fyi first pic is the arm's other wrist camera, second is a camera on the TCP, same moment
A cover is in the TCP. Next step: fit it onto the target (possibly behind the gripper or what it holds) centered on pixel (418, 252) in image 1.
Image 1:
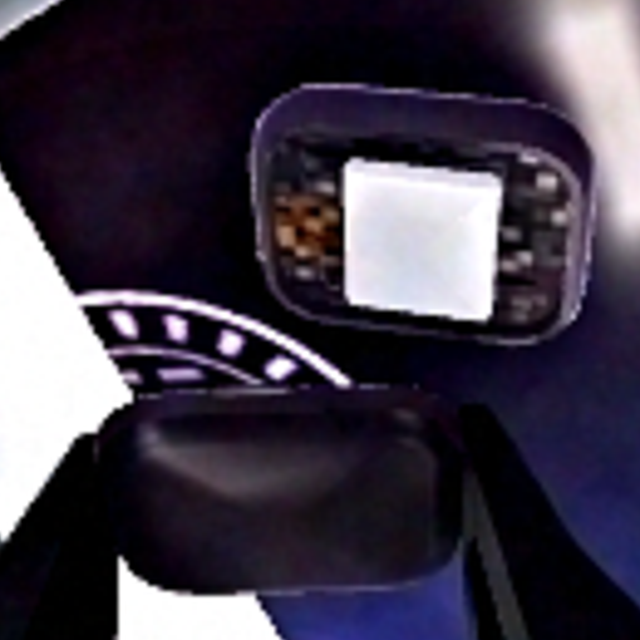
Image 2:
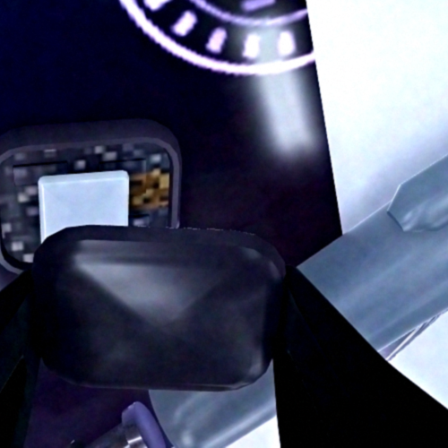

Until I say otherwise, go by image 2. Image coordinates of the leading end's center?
[158, 306]
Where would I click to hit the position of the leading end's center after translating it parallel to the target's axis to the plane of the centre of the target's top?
[129, 193]
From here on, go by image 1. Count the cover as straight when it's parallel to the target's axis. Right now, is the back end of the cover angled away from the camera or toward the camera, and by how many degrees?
Toward the camera, 4 degrees
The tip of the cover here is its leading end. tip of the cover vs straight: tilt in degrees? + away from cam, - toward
+4°
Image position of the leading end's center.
[284, 488]
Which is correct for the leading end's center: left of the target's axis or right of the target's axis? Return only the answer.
Left
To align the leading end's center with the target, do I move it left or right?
Right
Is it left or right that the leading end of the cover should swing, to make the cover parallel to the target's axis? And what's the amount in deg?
Right, 13°
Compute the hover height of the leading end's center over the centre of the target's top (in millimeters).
35 mm
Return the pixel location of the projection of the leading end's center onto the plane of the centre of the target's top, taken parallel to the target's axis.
[344, 283]
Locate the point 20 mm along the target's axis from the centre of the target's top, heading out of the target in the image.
[391, 363]
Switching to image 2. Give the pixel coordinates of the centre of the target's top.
[85, 224]
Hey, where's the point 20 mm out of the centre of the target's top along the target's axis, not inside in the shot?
[93, 285]
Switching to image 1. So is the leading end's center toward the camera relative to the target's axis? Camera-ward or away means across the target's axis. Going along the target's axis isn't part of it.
No
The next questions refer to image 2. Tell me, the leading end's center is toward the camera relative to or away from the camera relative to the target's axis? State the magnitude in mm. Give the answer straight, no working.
Toward, 6 mm
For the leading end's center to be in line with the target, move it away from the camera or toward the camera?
Away
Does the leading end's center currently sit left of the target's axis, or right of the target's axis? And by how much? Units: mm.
Right, 11 mm
